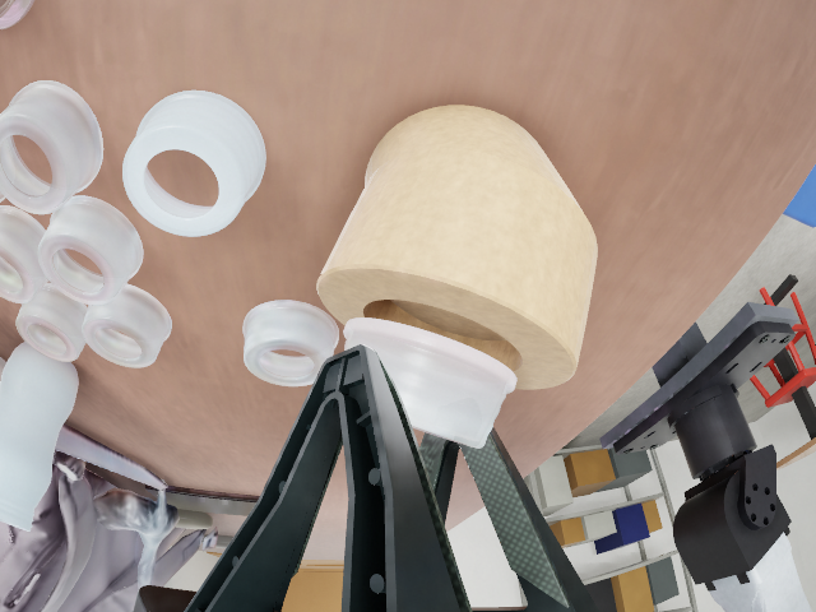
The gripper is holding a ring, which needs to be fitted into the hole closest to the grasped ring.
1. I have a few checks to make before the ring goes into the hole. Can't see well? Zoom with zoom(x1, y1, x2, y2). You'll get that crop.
zoom(280, 200, 600, 520)
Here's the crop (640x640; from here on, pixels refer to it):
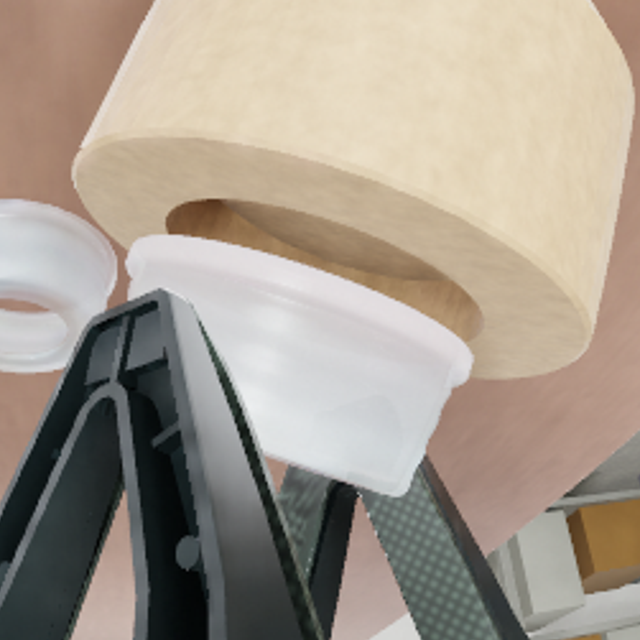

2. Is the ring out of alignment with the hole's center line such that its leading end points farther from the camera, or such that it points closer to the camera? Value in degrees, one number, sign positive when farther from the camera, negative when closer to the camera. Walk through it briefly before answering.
Leading end at (300, 308)
10 mm back along its center line: (274, 384)
If it were straight, that would be at (273, 383)
The difference has a component of 1.0 px farther from the camera
At about 1.39 px/mm, that's 1.0 / 1.39 = 0.7 mm
Its rear end leans asin(0.7 / 10) = 4° that way, so its leading end points closer to the camera
Answer: -4

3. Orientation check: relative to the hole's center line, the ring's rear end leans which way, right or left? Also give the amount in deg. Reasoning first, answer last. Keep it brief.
Leading end at (300, 308)
10 mm back along its center line: (274, 384)
If it were straight, that would be at (273, 383)
The difference has a component of 1.0 px right
At about 8.24 px/mm, that's 1.0 / 8.24 = 0.1 mm
Its rear end leans asin(0.1 / 10) = 1° that way, so its leading end points left
Answer: 1 degree right

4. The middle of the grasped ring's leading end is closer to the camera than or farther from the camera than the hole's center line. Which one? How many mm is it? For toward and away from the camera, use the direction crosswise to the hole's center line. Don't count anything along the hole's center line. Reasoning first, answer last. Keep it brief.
Leading end at (300, 308), hole at (321, 282)
Gap along the axis ≈ 6.6 mm
Pushed straight in, it lands at (317, 261)
Its miss has a component of 19.0 px closer to the camera
Scale that way ≈ 2.37 px/mm
Offset = 19.0 / 2.37 = 8.0 mm
Answer: 8.0 mm closer

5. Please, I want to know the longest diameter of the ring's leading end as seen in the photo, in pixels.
359

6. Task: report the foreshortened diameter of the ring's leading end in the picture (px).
72

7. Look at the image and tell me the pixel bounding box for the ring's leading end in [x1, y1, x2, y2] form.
[132, 233, 473, 368]

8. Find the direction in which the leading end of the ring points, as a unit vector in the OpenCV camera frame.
[0.33, -0.90, 0.28]
